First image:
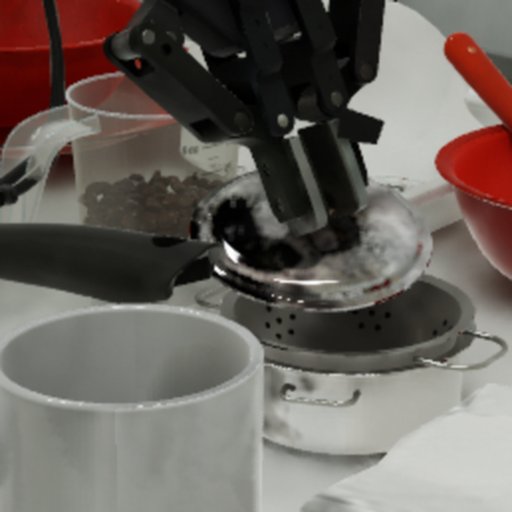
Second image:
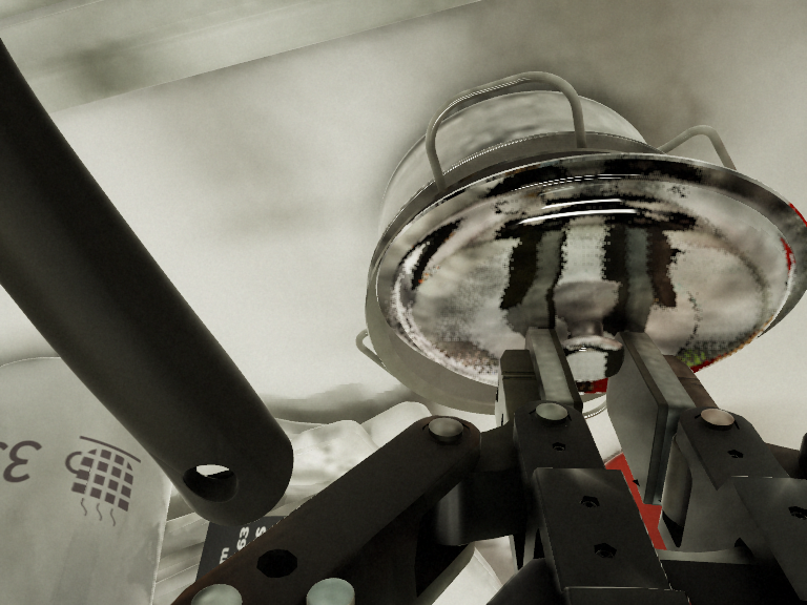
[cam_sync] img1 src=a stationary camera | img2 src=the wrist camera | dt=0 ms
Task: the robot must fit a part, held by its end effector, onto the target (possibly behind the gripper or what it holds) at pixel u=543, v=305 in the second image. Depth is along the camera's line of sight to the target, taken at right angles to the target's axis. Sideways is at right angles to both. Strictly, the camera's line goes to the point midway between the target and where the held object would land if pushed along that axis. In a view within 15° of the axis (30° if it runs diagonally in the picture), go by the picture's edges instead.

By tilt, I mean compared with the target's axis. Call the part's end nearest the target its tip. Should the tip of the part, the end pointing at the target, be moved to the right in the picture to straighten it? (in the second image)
No

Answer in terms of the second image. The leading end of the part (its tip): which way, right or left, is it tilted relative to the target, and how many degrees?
Right, 13.1°

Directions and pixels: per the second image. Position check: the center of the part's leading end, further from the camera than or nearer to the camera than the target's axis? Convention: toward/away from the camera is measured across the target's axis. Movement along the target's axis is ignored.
Nearer

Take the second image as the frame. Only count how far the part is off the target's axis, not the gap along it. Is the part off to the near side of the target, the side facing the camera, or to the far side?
near

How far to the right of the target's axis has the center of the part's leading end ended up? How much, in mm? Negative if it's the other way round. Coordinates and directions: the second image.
10

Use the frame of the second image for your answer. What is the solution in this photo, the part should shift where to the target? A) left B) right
A

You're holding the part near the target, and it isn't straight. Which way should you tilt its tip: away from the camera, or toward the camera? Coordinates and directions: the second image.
away

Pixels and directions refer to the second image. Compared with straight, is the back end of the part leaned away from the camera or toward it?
Away from the camera
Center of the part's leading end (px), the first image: (311, 237)
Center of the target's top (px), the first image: (347, 306)
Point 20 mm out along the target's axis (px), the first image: (348, 258)
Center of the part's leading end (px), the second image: (581, 296)
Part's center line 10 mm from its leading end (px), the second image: (585, 333)
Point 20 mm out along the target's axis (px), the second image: (560, 358)
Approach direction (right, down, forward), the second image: [-0.09, -0.68, 0.72]
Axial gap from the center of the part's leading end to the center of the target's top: 22 mm
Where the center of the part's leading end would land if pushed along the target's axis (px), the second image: (558, 238)
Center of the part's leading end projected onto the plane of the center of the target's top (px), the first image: (310, 289)
